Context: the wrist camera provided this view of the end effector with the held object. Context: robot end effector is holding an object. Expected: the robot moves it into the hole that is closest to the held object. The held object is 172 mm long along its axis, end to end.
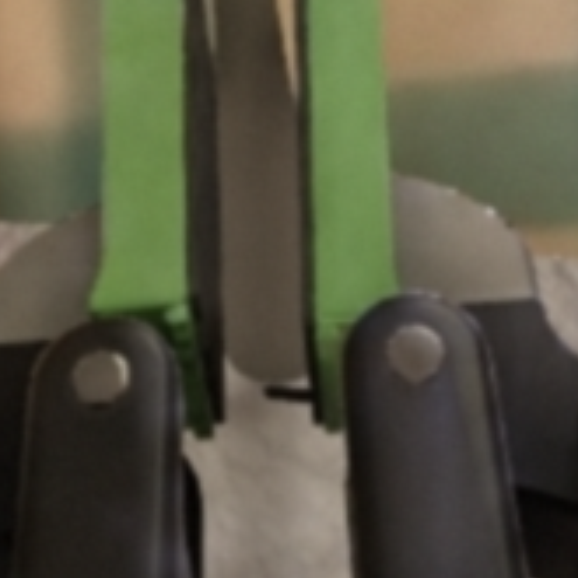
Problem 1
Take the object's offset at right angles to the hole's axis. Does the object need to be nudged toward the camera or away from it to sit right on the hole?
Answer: Away from it
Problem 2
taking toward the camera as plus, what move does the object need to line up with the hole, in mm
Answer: -1.9 mm
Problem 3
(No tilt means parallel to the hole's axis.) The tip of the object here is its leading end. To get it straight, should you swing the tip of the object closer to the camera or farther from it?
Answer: closer
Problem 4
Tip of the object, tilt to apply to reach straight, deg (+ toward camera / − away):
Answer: 13°
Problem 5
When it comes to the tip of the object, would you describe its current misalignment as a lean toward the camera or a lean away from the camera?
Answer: Away
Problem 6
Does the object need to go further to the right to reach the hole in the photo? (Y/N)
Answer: Y
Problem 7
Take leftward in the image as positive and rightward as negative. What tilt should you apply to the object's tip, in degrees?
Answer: 8°
